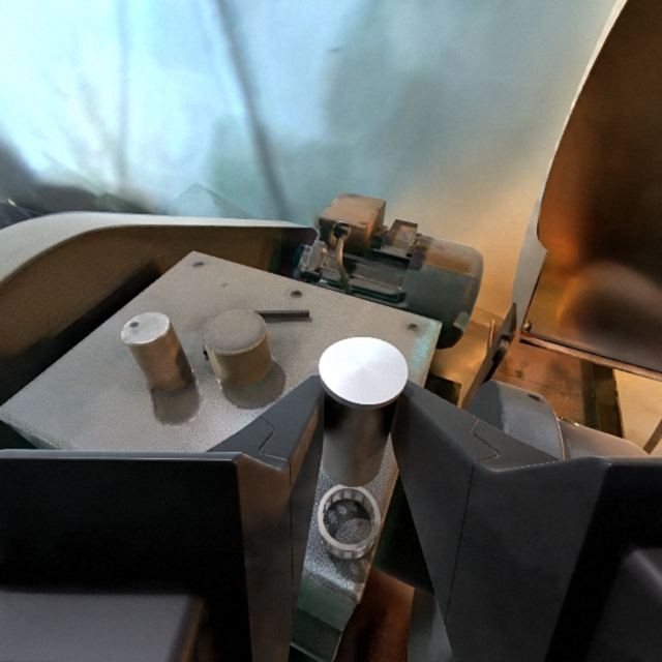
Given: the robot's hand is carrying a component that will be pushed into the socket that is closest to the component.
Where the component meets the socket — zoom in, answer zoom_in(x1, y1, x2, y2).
zoom_in(220, 350, 480, 610)
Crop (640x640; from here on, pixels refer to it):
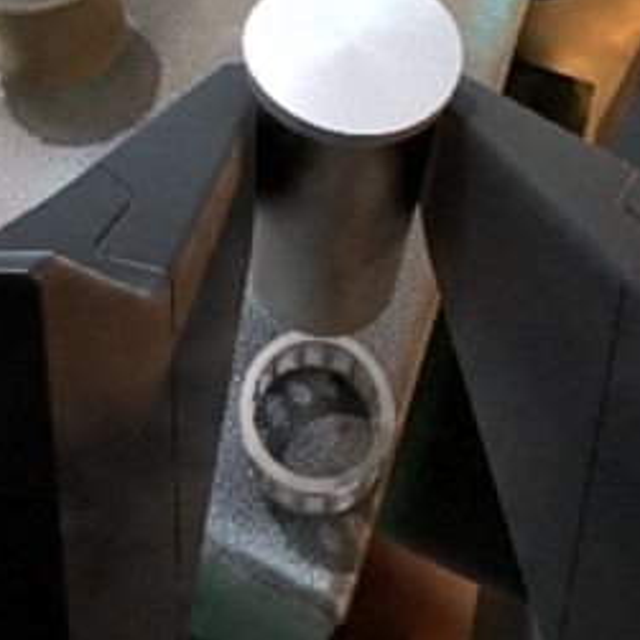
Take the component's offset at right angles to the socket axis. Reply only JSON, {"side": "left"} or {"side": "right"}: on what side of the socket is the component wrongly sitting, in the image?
{"side": "left"}
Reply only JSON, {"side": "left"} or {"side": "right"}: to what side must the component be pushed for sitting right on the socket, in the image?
{"side": "right"}
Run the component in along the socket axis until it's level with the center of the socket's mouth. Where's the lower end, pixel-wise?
x=310, y=358
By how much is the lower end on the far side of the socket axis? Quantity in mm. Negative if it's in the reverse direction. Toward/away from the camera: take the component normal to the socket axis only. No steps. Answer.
6.9
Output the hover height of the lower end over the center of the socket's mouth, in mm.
34.9
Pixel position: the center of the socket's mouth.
x=316, y=405
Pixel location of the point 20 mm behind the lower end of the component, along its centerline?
x=333, y=184
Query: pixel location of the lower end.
x=323, y=266
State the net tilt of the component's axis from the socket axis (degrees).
3
